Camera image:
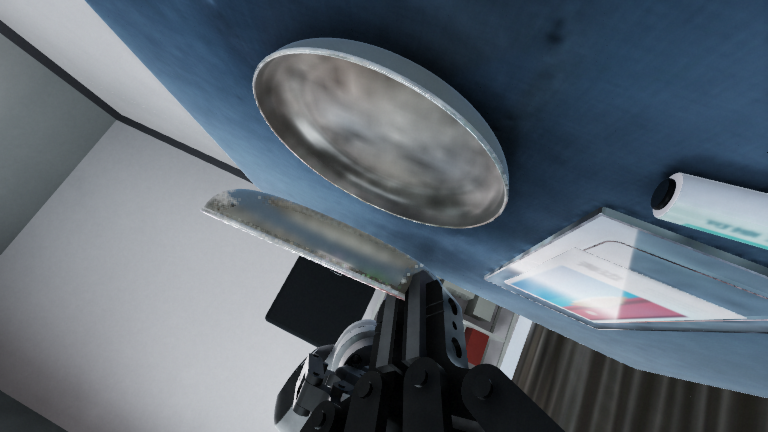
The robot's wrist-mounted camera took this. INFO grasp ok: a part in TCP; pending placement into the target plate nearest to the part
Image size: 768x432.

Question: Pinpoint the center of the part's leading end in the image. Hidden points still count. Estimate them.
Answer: (341, 235)

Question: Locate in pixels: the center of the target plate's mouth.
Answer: (374, 164)

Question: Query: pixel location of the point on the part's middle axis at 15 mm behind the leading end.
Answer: (330, 259)

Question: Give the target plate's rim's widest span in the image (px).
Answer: 277 px

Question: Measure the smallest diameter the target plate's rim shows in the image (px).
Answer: 122 px

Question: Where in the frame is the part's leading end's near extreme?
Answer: (349, 222)

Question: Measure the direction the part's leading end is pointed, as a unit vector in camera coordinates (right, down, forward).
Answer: [0.39, -0.90, 0.21]

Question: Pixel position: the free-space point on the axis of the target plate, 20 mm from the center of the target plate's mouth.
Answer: (356, 196)

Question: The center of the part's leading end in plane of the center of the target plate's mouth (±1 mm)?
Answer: No

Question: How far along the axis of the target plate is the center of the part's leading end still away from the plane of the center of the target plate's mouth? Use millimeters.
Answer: 37 mm

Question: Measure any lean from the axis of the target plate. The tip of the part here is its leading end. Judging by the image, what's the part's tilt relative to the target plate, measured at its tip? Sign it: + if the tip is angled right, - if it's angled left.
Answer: -3°

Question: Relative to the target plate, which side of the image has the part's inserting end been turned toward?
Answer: Left

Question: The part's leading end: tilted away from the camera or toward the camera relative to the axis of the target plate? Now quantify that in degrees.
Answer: Toward, 4 deg

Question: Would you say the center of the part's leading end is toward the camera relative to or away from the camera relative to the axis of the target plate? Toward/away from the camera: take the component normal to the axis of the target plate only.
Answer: Away

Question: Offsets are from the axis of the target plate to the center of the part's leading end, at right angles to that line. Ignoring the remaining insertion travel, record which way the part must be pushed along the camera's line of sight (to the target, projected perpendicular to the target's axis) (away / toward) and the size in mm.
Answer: Toward, 24 mm
